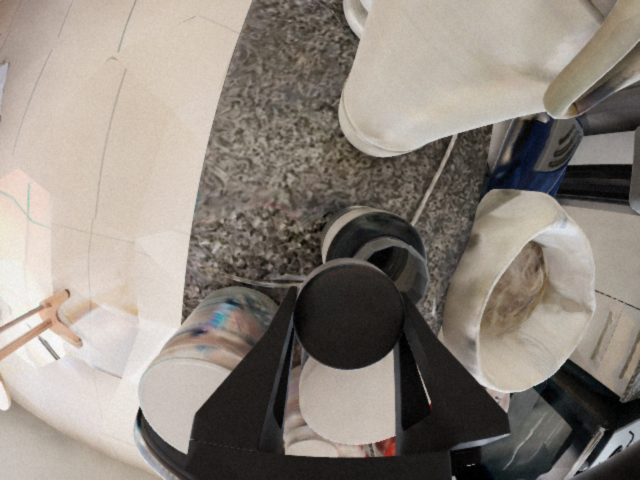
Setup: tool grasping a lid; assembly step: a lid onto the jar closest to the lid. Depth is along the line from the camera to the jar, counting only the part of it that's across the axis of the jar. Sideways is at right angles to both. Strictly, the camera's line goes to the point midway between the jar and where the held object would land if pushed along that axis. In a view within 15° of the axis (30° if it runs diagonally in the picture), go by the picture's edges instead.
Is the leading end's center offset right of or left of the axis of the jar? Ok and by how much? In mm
Left, 25.3 mm
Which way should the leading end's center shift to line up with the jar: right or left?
Right
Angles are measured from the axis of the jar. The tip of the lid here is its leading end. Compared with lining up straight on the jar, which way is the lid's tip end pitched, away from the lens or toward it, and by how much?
Away from the lens, 6°
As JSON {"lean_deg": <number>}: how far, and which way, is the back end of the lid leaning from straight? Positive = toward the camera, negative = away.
{"lean_deg": 6}
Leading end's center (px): (346, 307)
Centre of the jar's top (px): (392, 282)
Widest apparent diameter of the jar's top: 79 px
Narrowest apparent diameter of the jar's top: 71 px
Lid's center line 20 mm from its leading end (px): (350, 321)
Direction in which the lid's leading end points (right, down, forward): [0.00, -0.07, 1.00]
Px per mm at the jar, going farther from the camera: 1.8
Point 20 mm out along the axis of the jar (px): (404, 296)
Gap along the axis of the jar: 11.9 mm
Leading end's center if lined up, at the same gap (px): (399, 290)
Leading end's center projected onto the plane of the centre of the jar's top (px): (343, 298)
